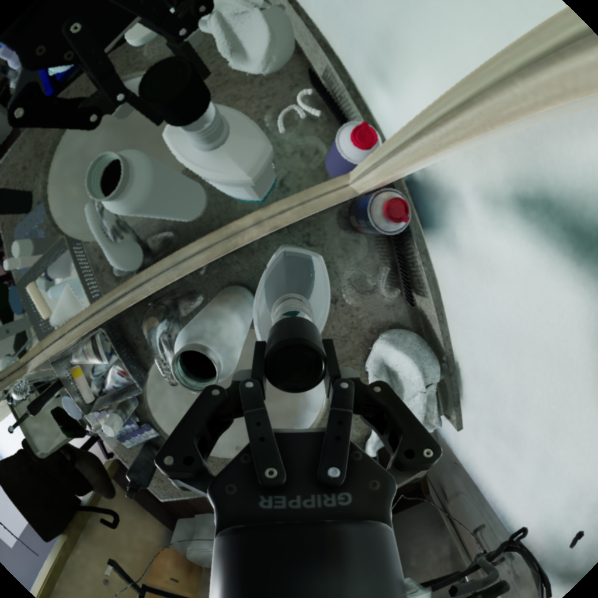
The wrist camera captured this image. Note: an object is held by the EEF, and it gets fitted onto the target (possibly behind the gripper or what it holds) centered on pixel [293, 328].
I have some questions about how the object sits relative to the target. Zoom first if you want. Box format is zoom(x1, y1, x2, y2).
zoom(230, 300, 340, 410)
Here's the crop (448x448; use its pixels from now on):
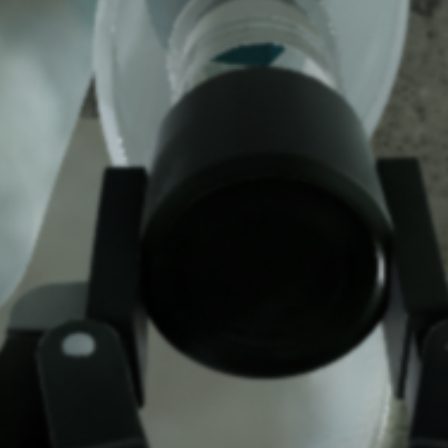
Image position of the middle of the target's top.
(260, 117)
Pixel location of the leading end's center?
(260, 167)
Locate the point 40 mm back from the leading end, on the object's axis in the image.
(268, 276)
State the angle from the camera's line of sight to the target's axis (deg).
20°
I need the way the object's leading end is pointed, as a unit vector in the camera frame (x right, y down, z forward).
[-0.05, -0.28, 0.96]
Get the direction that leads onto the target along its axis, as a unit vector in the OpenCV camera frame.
[-0.05, -0.24, 0.97]
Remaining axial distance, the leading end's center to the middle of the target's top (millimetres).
21.0 mm
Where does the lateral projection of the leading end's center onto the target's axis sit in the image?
(264, 155)
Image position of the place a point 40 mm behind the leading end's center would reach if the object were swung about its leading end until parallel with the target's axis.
(269, 267)
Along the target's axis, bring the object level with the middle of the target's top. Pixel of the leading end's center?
(257, 128)
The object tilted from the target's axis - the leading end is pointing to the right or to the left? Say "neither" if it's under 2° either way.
neither
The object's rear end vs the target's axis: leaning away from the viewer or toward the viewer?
away
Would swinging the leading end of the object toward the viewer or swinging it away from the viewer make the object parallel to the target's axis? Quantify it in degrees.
away, 3°
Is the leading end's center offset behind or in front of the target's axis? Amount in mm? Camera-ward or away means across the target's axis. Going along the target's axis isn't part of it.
behind, 2.4 mm
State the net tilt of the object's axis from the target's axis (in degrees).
3°
